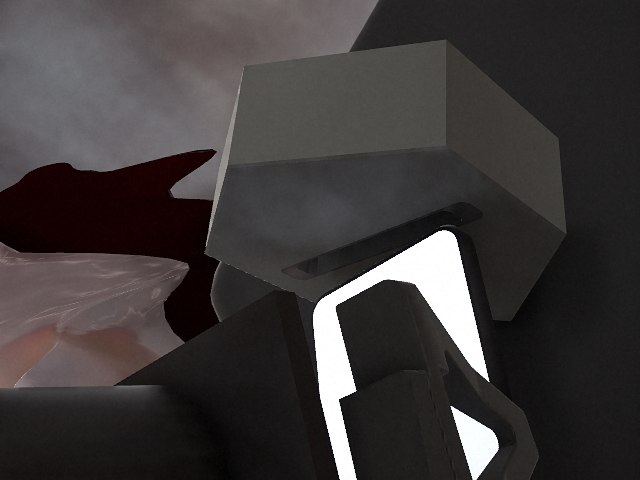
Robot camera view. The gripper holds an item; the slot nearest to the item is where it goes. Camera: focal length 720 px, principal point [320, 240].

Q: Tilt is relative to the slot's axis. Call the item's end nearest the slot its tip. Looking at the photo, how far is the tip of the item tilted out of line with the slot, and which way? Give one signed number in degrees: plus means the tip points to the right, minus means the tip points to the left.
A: -10.0°
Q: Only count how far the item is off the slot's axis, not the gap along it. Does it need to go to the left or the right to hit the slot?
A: left
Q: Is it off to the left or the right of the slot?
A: right
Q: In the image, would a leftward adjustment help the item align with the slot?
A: Yes
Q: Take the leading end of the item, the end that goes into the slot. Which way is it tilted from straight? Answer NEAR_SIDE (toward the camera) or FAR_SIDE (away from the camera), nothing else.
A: FAR_SIDE
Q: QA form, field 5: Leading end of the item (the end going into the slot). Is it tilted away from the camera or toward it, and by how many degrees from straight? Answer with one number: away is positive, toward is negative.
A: 5.5°
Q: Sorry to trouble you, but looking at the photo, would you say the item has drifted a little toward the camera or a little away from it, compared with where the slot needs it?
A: toward
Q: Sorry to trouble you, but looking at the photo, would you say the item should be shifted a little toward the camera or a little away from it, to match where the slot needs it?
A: away
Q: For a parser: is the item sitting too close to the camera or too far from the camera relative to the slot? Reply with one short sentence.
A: It is too close to the camera.
